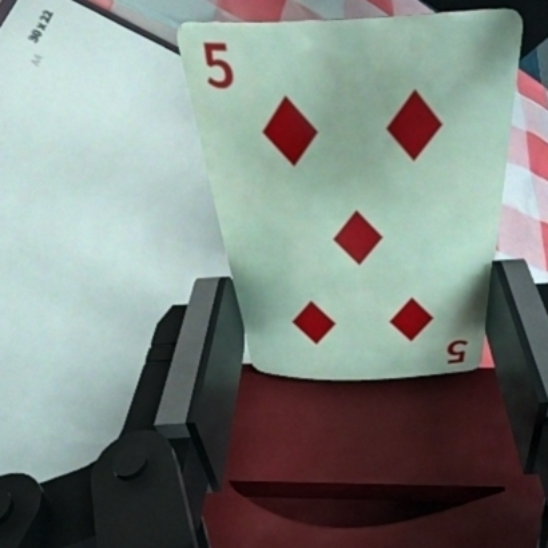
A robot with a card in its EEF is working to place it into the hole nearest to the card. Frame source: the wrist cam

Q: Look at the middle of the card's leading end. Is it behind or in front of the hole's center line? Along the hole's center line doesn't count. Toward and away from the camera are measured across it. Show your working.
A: Leading end at (365, 374), hole at (365, 505)
Gap along the axis ≈ 3.9 mm
Pushed straight in, it lands at (365, 380)
Its miss has a component of 124.3 px away from the viewer
Scale that way ≈ 4.33 px/mm
Offset = 124.3 / 4.33 = 28.7 mm
So: Behind

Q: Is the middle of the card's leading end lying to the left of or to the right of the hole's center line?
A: Right

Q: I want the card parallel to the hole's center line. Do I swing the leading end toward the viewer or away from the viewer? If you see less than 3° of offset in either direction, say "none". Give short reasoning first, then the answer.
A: Leading end at (365, 374)
50 mm back along its center line: (356, 206)
If it were straight, that would be at (363, 256)
The difference has a component of 55.4 px away from the viewer
At about 4.26 px/mm, that's 55.4 / 4.26 = 13.0 mm
Its back end leans asin(13.0 / 50) = 15° that way, so its leading end points toward the viewer
So: Away
